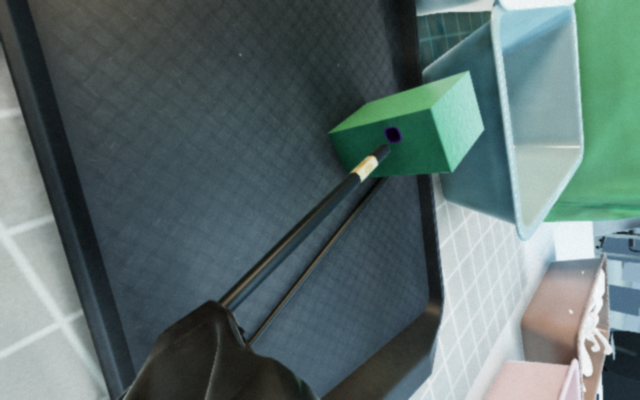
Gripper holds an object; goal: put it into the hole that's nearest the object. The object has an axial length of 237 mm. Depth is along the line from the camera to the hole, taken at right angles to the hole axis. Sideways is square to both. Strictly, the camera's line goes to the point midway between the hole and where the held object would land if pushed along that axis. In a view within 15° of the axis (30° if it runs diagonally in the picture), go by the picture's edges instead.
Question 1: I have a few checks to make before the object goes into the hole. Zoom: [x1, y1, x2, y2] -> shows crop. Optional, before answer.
[330, 90, 430, 190]
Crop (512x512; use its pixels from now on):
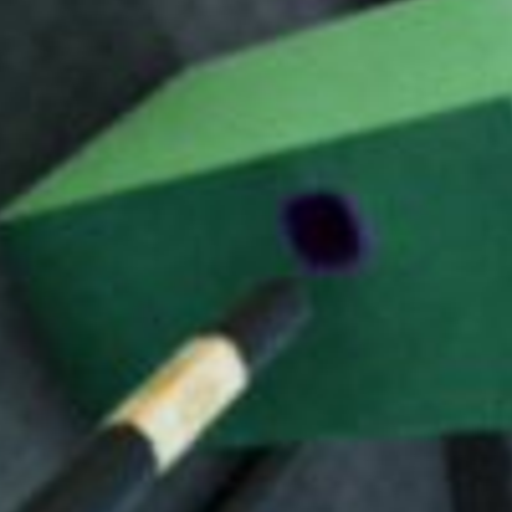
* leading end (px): (282, 299)
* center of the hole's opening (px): (322, 230)
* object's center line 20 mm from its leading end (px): (204, 376)
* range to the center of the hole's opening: 20.5 cm
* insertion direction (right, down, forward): [0.63, -0.59, 0.50]
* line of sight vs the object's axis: 38 degrees
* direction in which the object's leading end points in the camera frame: [0.59, -0.56, 0.58]
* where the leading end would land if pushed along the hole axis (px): (339, 243)
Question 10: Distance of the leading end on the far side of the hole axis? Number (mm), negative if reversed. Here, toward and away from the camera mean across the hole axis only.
-0.5
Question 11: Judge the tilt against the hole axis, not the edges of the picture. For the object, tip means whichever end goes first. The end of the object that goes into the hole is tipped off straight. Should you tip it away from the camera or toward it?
toward
